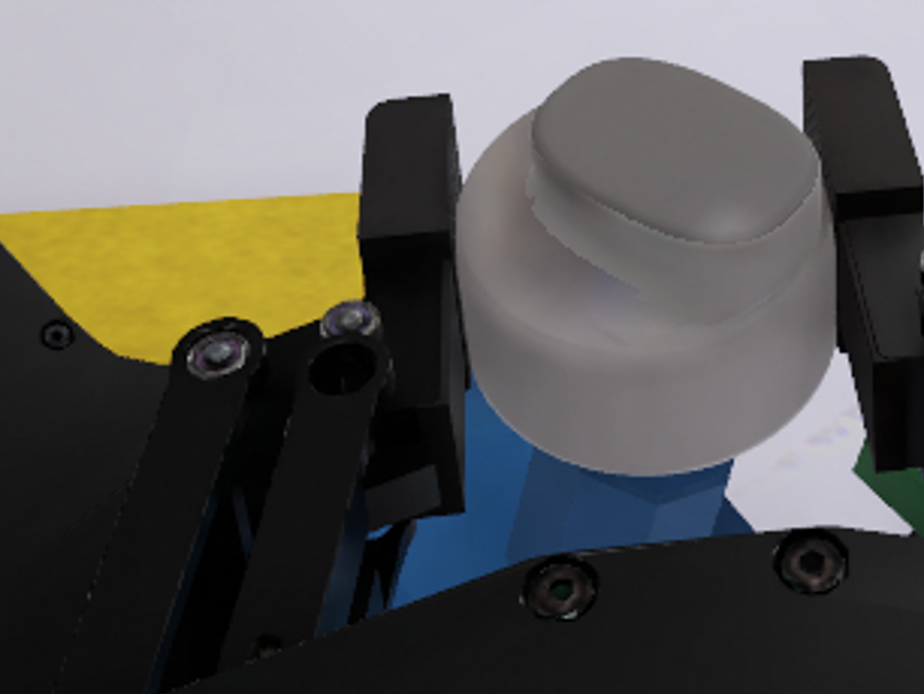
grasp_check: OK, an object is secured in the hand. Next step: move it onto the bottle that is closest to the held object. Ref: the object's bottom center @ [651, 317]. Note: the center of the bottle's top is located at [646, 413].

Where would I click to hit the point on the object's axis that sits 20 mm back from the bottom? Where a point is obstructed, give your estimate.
[638, 151]
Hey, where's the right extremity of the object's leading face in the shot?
[836, 348]
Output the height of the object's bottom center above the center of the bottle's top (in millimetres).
5 mm
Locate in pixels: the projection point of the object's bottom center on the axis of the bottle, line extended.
[659, 374]
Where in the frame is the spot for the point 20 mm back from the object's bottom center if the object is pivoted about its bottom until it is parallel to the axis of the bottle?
[700, 152]
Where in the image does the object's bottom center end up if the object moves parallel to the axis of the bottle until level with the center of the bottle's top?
[639, 356]
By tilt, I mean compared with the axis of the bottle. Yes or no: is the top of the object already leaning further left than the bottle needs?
yes
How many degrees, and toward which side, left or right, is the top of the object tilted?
15 degrees, left
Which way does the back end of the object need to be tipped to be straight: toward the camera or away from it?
The back end needs to be tipped away from the camera.
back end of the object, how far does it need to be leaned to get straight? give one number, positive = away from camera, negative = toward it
+5°
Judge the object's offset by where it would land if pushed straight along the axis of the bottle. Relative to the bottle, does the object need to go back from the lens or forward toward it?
Forward toward the lens, 6 mm.
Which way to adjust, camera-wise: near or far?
Near.
